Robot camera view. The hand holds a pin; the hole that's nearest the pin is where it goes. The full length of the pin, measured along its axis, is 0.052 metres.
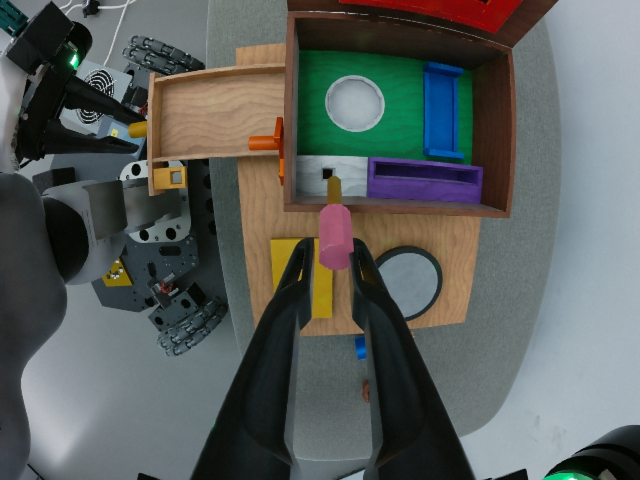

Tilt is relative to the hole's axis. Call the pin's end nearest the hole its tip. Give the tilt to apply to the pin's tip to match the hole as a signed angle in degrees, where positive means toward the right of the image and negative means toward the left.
-3°
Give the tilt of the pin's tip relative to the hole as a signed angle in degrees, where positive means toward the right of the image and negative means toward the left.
+3°
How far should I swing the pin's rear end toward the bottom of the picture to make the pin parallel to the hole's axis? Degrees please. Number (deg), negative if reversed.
-25
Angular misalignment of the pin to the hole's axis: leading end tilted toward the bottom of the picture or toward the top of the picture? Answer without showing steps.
up
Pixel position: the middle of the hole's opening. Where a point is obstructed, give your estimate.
x=328, y=175
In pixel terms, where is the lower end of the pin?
x=333, y=178
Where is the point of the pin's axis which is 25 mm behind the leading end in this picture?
x=334, y=209
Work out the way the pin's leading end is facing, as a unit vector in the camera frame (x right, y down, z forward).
[0.03, -0.65, 0.76]
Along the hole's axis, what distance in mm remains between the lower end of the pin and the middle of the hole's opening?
Hard to tell from nearly end-on: roughly 40 to 59 mm. A side view would help.
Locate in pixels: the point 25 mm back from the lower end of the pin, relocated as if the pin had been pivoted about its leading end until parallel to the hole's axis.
x=338, y=182
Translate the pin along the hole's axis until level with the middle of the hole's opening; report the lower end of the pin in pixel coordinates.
x=328, y=175
